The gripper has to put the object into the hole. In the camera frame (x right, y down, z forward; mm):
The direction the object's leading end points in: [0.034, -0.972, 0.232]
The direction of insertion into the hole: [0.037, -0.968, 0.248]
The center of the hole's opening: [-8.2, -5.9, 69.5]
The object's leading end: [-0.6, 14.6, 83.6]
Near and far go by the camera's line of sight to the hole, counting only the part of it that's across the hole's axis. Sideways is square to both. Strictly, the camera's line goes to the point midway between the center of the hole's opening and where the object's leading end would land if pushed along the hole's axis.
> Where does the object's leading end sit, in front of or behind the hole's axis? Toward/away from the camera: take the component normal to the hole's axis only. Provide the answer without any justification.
Behind

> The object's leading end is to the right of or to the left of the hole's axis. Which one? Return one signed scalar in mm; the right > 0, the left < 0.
9.5

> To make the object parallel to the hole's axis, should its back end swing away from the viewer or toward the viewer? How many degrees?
Toward, 1.0°
